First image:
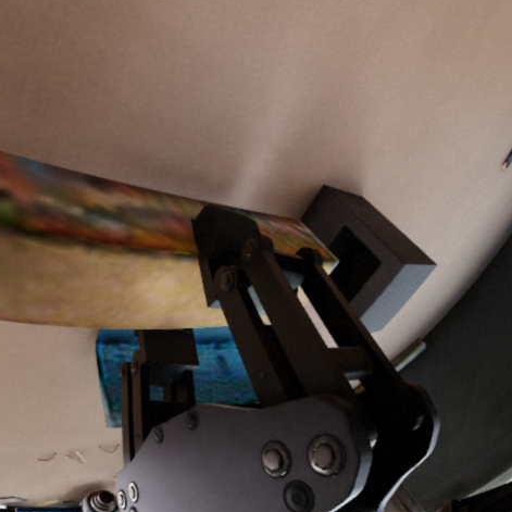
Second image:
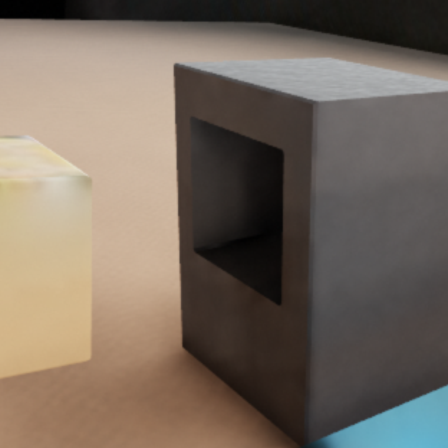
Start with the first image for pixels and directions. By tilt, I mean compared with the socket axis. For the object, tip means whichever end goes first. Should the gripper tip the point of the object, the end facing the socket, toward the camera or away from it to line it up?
Toward the camera
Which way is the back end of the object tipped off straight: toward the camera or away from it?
The back end is tipped toward the camera.
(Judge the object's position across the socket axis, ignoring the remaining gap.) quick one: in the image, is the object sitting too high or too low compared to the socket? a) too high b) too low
b
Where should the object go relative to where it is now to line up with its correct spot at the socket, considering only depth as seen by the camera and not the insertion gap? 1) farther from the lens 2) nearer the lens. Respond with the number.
2
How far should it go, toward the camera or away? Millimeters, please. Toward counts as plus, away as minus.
+0.8 mm
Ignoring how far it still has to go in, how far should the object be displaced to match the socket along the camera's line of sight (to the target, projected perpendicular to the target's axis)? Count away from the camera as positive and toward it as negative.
-0.8 mm
